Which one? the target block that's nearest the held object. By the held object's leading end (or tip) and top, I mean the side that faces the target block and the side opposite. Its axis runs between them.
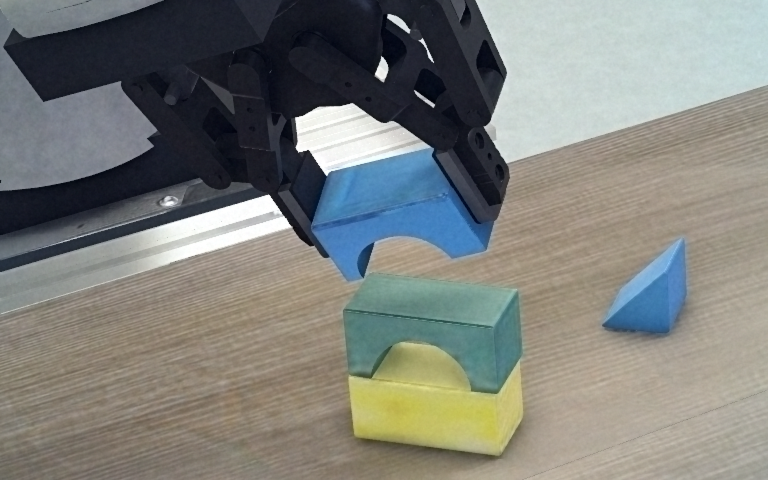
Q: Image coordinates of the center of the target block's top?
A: [430, 298]
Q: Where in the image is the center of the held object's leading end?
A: [424, 237]
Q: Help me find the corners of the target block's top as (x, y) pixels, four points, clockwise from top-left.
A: [368, 270], [519, 287], [494, 328], [341, 309]
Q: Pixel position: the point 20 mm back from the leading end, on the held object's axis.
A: [398, 202]
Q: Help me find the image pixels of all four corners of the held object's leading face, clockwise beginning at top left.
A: [365, 224], [503, 192], [487, 251], [347, 282]
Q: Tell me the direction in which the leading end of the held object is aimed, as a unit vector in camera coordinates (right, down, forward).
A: [0.49, 0.66, 0.57]
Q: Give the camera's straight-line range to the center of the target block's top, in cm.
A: 108.7 cm
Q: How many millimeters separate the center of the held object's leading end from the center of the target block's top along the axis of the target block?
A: 26.8 mm
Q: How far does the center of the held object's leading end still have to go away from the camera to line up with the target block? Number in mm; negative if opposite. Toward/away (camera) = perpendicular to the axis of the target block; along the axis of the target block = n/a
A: 0.1
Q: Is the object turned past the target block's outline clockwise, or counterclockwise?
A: counterclockwise
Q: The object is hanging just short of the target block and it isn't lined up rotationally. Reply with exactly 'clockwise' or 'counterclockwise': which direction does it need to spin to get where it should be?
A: clockwise
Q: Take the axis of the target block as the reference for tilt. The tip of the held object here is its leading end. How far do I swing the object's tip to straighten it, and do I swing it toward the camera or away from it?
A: 10°, toward the camera
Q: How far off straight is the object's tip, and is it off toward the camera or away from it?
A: 10°, away from the camera
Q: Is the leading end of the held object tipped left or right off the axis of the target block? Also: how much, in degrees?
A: 25° right
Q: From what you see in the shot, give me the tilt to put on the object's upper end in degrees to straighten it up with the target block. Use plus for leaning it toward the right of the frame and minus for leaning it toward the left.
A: 25°
